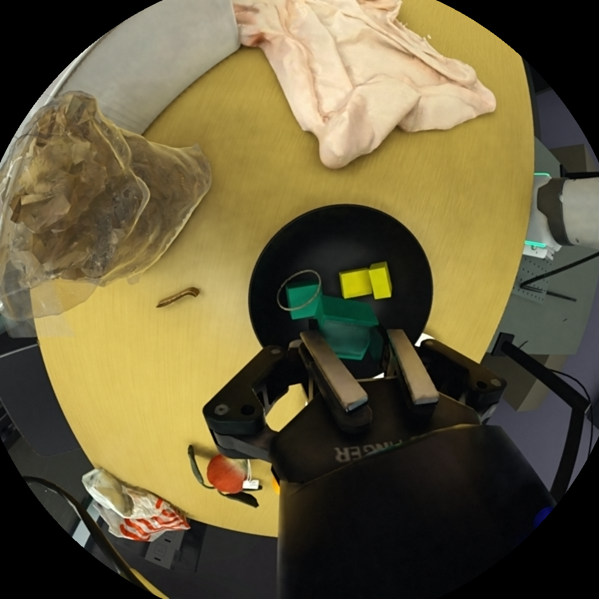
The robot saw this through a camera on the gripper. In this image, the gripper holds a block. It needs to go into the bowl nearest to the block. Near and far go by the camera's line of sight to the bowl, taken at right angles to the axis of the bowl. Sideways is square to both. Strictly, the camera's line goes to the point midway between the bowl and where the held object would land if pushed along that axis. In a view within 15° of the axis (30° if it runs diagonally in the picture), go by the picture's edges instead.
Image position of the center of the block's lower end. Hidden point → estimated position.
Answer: [339, 318]
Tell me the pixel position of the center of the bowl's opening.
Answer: [348, 306]
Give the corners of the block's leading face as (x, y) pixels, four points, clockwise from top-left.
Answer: [320, 294], [369, 303], [354, 338], [309, 331]
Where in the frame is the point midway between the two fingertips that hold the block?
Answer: [341, 329]
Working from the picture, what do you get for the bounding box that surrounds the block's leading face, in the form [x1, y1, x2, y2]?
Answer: [309, 294, 369, 338]
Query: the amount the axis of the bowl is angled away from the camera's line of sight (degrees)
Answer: 22.4 deg
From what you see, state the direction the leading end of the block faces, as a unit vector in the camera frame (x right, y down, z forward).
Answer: [0.00, -0.52, 0.86]
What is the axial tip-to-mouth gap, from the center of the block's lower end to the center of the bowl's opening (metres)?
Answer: 0.0134 m
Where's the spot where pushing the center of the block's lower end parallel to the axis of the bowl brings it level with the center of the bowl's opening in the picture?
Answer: [336, 312]
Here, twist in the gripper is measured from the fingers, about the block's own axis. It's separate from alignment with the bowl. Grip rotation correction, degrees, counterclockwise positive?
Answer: +12.6°
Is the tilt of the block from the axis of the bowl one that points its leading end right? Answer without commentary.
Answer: yes
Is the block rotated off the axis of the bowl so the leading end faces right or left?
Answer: right
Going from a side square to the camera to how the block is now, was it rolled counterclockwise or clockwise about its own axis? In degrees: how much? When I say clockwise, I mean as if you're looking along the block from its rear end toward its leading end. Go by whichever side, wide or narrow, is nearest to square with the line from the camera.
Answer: clockwise, 28.4 deg
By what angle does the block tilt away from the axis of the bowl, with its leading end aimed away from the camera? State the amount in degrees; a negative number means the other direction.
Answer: -12.2
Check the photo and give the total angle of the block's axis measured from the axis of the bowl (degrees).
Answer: 14.3 deg
